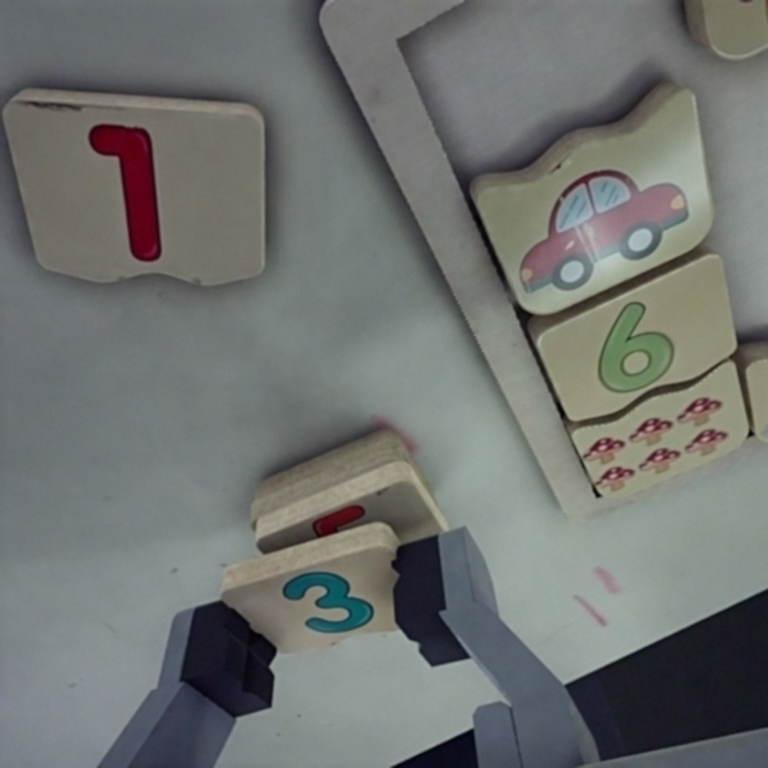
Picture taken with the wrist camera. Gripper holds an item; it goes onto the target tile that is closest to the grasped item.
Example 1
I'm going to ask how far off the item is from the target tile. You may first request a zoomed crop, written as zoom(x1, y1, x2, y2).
zoom(120, 298, 590, 768)
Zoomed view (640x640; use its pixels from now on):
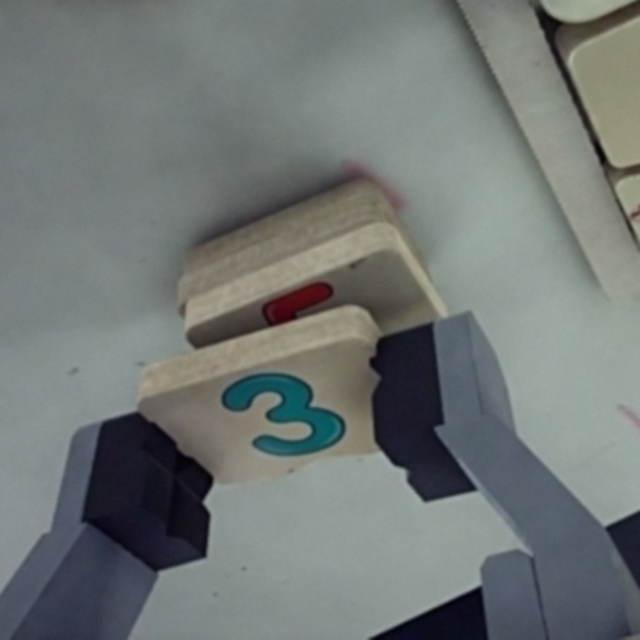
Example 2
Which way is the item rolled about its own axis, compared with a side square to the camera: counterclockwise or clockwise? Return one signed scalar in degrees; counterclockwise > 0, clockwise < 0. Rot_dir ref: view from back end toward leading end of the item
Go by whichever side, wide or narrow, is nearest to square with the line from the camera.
26.2
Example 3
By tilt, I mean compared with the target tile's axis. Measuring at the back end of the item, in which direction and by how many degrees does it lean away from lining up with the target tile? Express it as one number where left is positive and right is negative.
+4.7°
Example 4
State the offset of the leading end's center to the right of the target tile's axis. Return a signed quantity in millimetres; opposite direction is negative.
-6.4
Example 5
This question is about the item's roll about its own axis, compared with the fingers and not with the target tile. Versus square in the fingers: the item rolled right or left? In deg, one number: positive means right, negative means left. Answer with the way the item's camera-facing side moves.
1.1
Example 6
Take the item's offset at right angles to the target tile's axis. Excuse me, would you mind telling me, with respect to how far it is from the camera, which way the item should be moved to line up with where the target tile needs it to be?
Nearer the camera
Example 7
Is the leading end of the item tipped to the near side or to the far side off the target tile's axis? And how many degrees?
Near side, 1.2°
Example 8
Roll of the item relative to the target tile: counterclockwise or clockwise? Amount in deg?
Clockwise, 1.9°
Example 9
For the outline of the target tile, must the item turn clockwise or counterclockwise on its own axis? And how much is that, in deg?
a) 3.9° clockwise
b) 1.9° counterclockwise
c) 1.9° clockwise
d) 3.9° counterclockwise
b
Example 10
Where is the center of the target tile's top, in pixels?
(325, 341)
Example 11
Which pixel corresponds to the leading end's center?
(287, 386)
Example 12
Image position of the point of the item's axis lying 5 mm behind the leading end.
(286, 416)
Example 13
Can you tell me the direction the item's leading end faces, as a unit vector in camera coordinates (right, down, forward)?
[-0.04, -0.64, 0.77]
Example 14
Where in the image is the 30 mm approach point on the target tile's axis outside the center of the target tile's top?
(346, 529)
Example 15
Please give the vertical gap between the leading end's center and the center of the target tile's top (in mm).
6.3 mm
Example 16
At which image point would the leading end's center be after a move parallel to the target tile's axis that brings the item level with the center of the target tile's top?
(284, 352)
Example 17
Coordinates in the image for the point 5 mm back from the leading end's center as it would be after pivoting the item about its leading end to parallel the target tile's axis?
(289, 415)
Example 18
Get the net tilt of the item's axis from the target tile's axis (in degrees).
4.9°
